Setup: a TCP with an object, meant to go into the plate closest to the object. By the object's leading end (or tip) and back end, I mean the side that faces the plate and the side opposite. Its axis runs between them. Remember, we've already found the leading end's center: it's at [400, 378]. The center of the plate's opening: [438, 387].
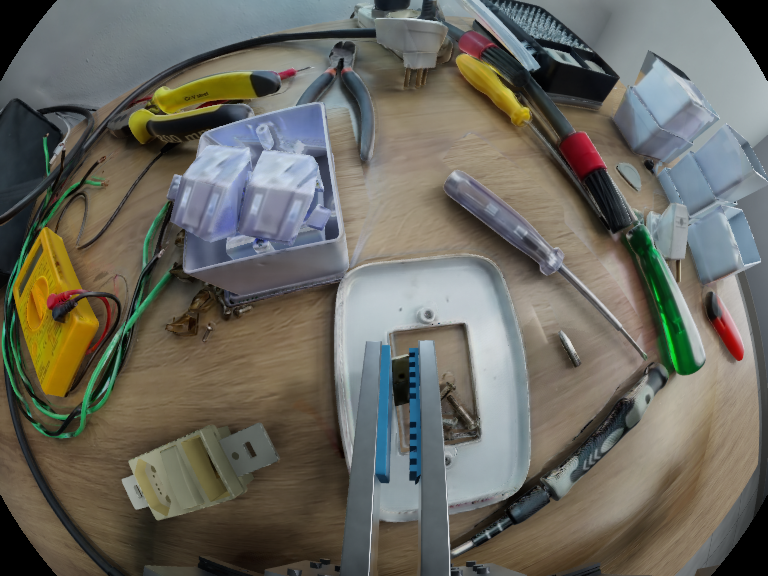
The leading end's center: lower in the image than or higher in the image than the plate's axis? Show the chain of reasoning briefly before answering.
Leading end at [400, 378], plate at [438, 387]
Gap along the axis ≈ 9.1 mm
Pushed straight in, it lands at [399, 378]
Its miss has a component of 10.2 px toward the top of the picture
Scale that way ≈ 2.15 px/mm
Offset = 10.2 / 2.15 = 4.7 mm
Answer: Higher
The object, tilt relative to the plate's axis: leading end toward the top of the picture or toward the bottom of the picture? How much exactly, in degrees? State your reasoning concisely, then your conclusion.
Leading end at [400, 378]
10 mm back along its center line: [402, 382]
If it were straight, that would be at [403, 378]
The difference has a component of 4.0 px toward the bottom of the picture
At about 2.51 px/mm, that's 4.0 / 2.51 = 1.6 mm
Its back end leans asin(1.6 / 10) = 9° that way, so its leading end points toward the top of the picture
Answer: Up, 9°
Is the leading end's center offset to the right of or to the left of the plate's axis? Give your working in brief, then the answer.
Leading end at [400, 378], plate at [438, 387]
Gap along the axis ≈ 9.1 mm
Pushed straight in, it lands at [399, 378]
Its miss has a component of 39.2 px to the left
Scale that way ≈ 2.16 px/mm
Offset = 39.2 / 2.16 = 18.1 mm
Answer: Left
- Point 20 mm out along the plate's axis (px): [448, 389]
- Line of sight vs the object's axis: 10°
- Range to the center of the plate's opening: 14.2 cm
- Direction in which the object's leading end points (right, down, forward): [-0.01, 0.14, 0.99]
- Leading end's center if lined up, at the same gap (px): [442, 388]
